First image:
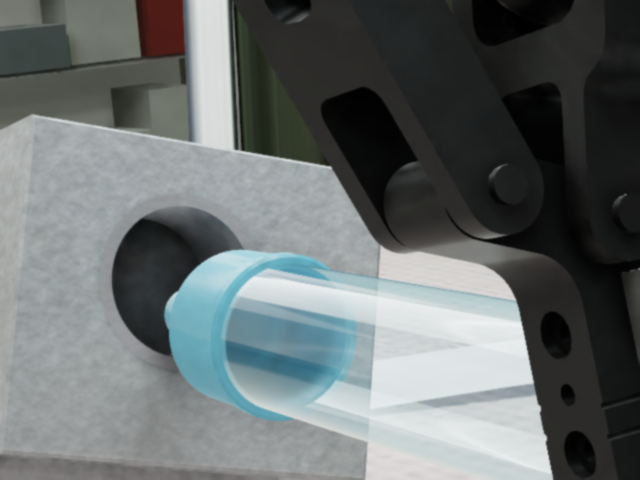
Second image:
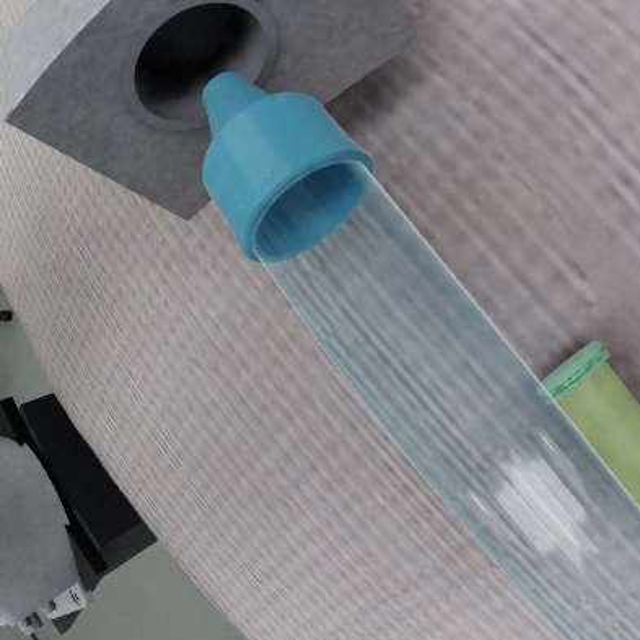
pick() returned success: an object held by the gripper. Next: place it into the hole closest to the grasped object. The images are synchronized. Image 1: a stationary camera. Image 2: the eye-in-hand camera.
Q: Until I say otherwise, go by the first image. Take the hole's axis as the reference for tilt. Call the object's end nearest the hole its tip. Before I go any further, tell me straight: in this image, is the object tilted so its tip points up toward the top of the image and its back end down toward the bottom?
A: Yes
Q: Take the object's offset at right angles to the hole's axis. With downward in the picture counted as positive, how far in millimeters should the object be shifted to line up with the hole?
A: -7 mm
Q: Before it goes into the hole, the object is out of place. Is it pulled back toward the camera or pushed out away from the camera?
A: Pulled back
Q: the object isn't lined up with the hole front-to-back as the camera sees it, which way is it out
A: forward, toward the camera
